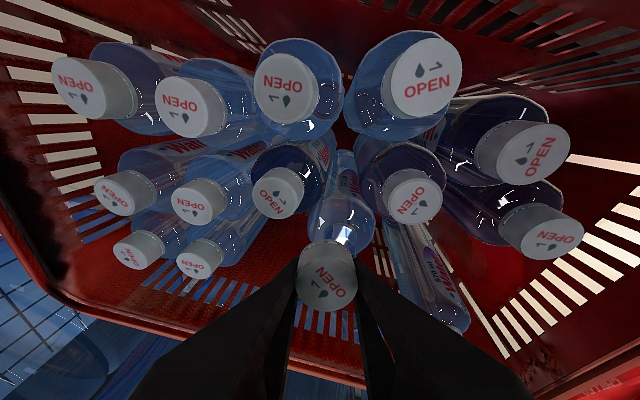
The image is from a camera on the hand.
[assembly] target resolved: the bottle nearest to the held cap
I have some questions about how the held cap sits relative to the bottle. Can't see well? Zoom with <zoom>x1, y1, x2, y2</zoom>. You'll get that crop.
<zoom>260, 180, 400, 320</zoom>
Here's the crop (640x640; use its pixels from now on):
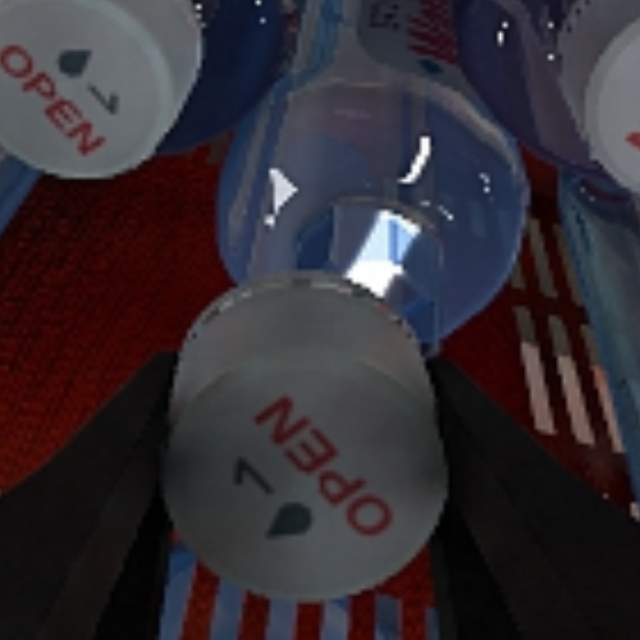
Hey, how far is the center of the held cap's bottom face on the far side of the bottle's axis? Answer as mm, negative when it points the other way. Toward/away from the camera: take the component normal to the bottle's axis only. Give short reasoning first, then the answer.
Leading end at (300, 385), bottle at (362, 324)
Gap along the axis ≈ 26.9 mm
Pushed straight on, it lands at (317, 257)
Its miss has a component of 61.3 px closer to the camera
Scale that way ≈ 5.01 px/mm
Offset = 61.3 / 5.01 = 12.2 mm
=> -12.2
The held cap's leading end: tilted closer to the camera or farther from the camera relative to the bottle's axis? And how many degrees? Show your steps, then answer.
Leading end at (300, 385)
10 mm back along its center line: (302, 431)
If it were straight, that would be at (292, 447)
The difference has a component of 14.7 px closer to the camera
At about 6.09 px/mm, that's 14.7 / 6.09 = 2.4 mm
Its rear end leans asin(2.4 / 10) = 14° that way, so its leading end points farther from the camera
=> Farther, 14 degrees
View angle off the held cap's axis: 31 degrees
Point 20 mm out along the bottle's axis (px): (358, 420)
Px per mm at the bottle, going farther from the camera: 4.8
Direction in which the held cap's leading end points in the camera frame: [0.01, -0.22, 0.98]
